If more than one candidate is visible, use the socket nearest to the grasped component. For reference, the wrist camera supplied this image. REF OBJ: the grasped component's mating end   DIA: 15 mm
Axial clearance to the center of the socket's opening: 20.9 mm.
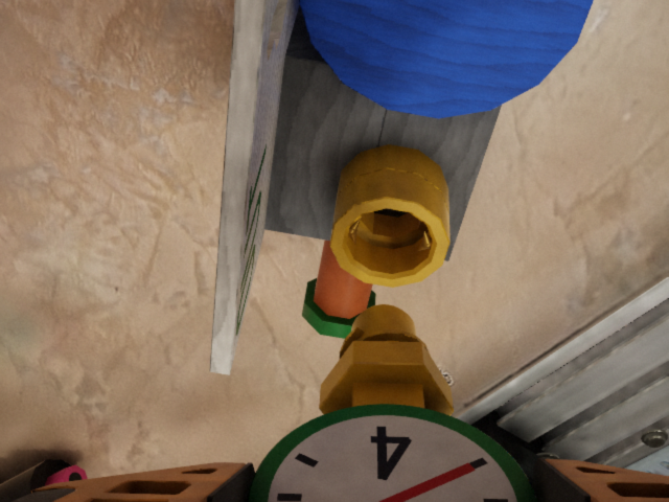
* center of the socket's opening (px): (389, 245)
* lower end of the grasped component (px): (383, 327)
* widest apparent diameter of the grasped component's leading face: 62 px
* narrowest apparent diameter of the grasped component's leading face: 50 px
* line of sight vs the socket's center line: 41°
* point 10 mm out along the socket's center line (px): (387, 272)
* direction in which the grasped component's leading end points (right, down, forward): [0.03, -0.50, 0.87]
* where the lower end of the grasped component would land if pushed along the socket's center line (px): (386, 266)
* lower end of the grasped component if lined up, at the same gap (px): (385, 305)
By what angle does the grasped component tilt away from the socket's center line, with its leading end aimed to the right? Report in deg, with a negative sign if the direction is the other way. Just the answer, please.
-3
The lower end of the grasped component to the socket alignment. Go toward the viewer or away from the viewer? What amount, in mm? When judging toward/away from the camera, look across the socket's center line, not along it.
toward, 7.4 mm
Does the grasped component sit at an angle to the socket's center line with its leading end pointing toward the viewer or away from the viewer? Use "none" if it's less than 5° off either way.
away
